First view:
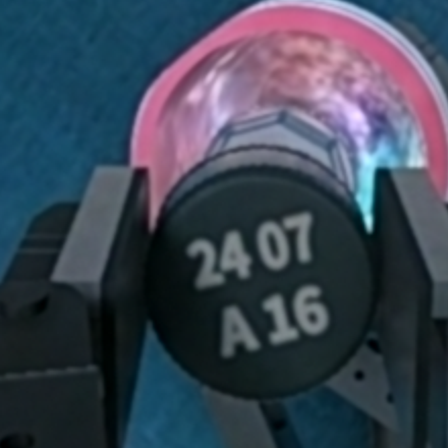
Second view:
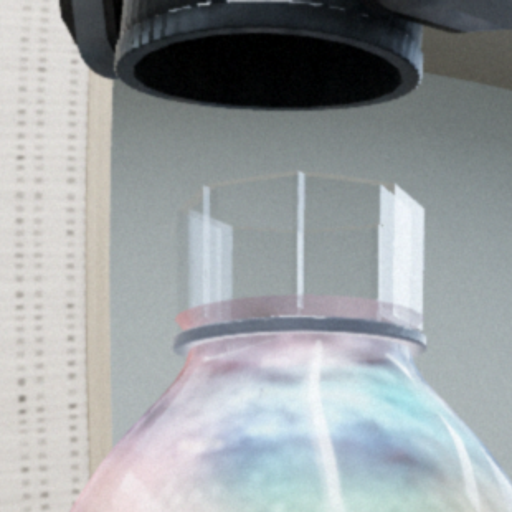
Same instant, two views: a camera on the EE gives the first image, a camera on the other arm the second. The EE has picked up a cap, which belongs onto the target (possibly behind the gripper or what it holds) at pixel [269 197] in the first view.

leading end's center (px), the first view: (260, 251)
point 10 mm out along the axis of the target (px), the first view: (263, 207)
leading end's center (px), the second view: (267, 74)
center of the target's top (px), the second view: (300, 205)
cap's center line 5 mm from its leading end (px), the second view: (270, 36)
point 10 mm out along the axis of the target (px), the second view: (301, 128)
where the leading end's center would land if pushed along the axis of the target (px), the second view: (265, 194)
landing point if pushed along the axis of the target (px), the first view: (268, 233)

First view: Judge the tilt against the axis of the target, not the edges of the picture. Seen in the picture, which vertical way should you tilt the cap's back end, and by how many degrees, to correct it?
Up, 3°

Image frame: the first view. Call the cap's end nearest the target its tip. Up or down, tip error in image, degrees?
Up 3°

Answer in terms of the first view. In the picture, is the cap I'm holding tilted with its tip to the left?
Yes

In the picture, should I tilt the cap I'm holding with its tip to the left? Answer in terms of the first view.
No

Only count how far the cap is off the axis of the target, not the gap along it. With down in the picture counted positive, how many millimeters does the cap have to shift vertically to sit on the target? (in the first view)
-6 mm

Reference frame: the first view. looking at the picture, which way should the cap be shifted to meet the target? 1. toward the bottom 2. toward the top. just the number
2

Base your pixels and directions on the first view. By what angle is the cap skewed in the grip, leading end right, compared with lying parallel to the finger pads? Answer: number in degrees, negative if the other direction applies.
0

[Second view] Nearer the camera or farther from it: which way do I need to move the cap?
Farther from it.
